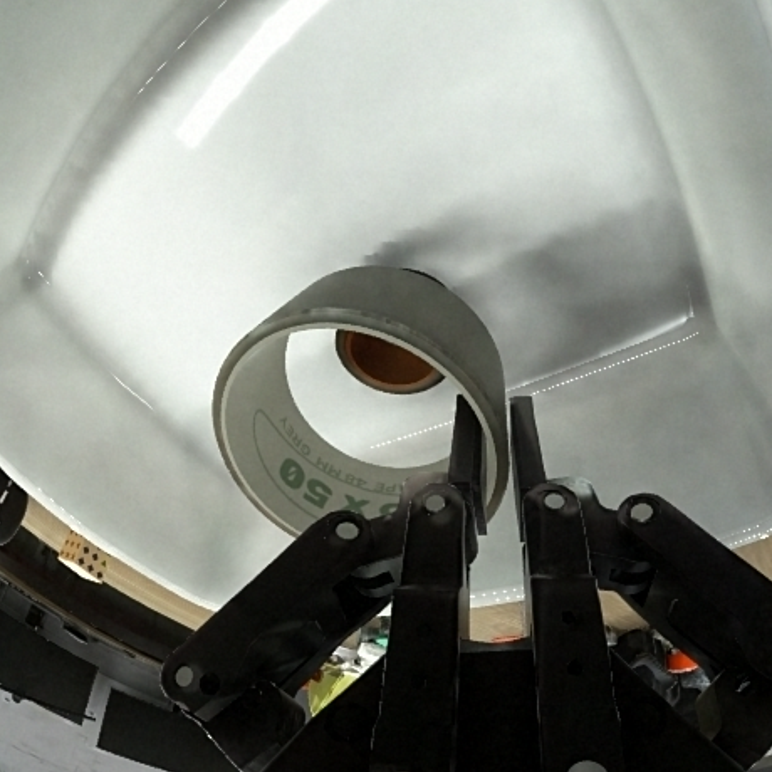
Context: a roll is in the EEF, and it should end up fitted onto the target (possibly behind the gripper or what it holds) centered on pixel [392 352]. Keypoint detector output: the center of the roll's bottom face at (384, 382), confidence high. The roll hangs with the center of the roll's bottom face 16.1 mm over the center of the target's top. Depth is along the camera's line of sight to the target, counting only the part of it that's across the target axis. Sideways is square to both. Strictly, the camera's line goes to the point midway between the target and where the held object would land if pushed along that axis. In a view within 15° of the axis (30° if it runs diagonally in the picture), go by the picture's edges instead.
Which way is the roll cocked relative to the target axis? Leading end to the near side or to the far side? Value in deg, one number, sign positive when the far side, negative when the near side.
17
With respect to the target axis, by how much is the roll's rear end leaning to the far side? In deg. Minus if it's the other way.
-17
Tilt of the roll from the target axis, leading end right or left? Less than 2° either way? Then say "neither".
right
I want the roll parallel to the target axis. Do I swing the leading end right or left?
left
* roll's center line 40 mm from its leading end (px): (357, 444)
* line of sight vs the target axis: 43°
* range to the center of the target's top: 18.2 cm
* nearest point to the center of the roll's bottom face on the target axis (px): (384, 381)
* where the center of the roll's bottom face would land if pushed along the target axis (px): (392, 353)
